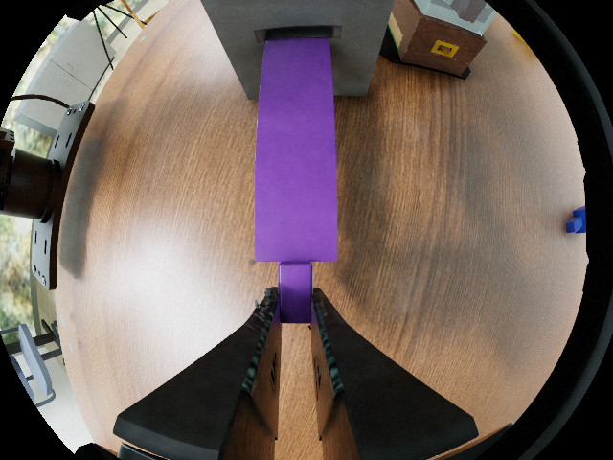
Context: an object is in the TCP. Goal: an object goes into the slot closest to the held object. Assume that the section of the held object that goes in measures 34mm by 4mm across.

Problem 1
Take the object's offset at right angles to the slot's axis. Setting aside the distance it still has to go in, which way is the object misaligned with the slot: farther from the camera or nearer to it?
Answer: Farther
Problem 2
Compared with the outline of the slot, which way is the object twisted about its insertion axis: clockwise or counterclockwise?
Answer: It's twisted clockwise.
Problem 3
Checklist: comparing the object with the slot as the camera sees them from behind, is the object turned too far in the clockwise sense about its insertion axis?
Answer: Yes
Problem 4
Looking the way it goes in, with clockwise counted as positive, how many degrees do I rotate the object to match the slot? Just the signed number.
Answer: -3
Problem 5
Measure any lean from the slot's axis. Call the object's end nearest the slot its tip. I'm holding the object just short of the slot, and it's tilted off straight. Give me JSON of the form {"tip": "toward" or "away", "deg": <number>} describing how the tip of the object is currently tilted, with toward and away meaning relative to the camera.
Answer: {"tip": "toward", "deg": 5}
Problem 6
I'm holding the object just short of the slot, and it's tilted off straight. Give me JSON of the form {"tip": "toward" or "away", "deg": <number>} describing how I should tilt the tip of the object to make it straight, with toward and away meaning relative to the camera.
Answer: {"tip": "away", "deg": 5}
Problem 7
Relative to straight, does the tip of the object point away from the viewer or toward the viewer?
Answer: toward
